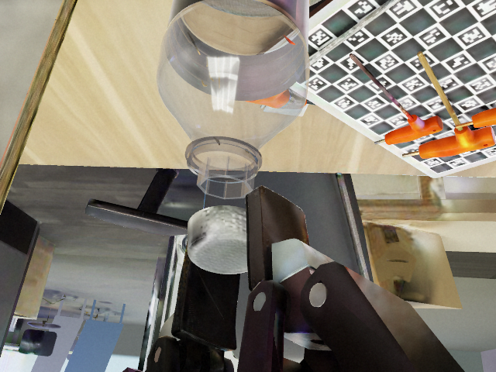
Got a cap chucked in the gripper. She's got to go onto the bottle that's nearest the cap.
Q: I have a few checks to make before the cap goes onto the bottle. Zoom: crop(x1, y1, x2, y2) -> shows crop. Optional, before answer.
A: crop(150, 130, 300, 280)
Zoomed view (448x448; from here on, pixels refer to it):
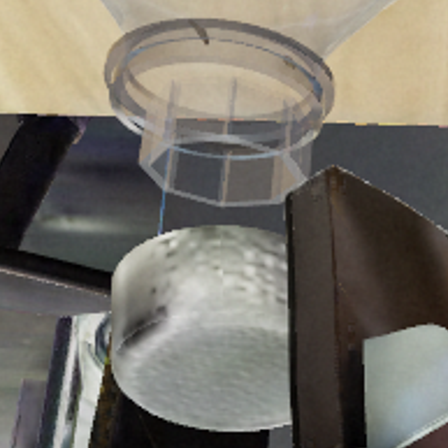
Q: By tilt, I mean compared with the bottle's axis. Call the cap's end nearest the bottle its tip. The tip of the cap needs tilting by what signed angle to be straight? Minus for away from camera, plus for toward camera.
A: +14.9°
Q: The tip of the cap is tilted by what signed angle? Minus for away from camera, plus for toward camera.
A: -14.9°
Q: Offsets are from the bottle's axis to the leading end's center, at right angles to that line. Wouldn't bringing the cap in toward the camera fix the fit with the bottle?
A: No
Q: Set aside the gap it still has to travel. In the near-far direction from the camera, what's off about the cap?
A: It's too near the camera.
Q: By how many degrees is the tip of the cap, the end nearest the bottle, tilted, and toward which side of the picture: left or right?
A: 4.1° to the left
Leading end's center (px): [226, 293]
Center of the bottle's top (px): [224, 172]
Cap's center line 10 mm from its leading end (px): [225, 368]
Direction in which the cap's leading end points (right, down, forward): [-0.01, -0.77, 0.64]
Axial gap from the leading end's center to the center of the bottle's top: 17.9 mm
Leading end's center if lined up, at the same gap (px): [208, 307]
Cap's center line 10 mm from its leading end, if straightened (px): [217, 377]
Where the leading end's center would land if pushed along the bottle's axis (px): [242, 154]
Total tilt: 15.4°
